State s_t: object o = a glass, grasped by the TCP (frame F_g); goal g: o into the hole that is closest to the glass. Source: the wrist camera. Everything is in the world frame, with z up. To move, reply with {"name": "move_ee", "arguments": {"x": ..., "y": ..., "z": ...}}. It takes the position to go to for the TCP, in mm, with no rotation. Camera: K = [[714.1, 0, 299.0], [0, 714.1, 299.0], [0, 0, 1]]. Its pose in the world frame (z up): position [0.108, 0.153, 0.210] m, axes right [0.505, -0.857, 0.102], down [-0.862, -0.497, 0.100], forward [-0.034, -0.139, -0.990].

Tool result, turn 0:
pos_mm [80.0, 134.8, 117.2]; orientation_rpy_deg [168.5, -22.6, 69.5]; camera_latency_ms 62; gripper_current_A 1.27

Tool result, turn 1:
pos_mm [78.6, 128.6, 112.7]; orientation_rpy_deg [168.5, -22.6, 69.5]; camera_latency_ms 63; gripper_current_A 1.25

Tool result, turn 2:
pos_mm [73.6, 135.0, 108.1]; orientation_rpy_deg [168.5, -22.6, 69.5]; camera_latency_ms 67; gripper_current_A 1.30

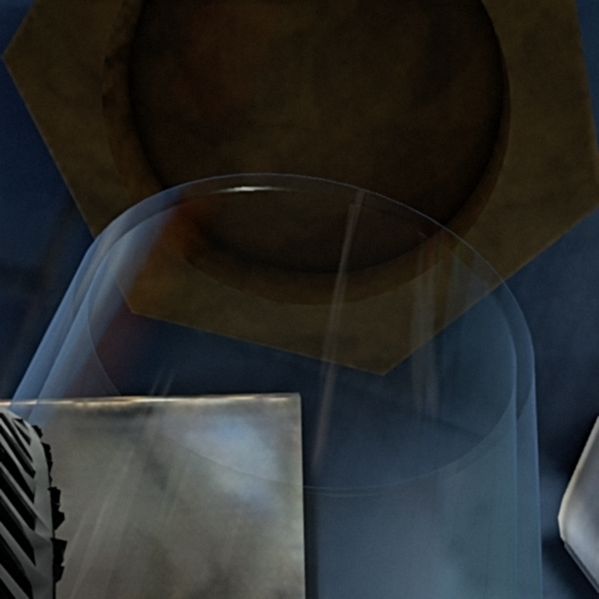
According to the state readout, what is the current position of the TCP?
[73.6, 135.0, 108.1]
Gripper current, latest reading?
1.30 A
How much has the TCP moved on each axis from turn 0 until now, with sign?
[-6.4, 0.2, -9.1]
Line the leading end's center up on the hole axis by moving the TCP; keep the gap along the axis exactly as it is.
{"name": "move_ee", "arguments": {"x": 91.7, "y": 153.2, "z": 118.1}}
